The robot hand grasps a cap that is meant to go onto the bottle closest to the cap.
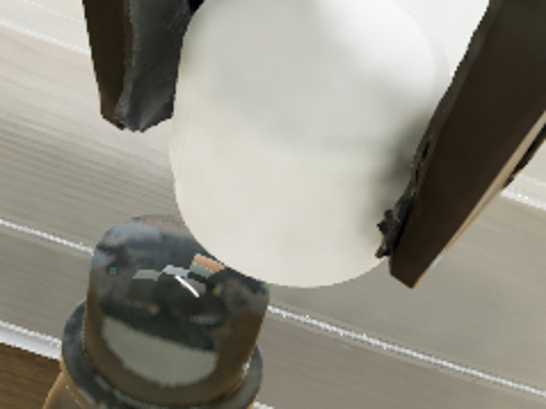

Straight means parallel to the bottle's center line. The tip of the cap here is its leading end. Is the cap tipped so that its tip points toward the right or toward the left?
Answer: Its tip points toward the right.
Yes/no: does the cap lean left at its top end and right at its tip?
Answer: yes
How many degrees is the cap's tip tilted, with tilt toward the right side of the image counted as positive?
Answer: 5°
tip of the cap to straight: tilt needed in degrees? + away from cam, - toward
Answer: -9°
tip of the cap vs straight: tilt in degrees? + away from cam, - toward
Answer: +9°
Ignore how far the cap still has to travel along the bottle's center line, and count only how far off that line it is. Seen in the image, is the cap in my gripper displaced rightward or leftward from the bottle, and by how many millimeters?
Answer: Rightward, 10.8 mm
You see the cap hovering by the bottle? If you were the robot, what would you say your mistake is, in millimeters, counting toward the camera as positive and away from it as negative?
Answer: -1.9 mm
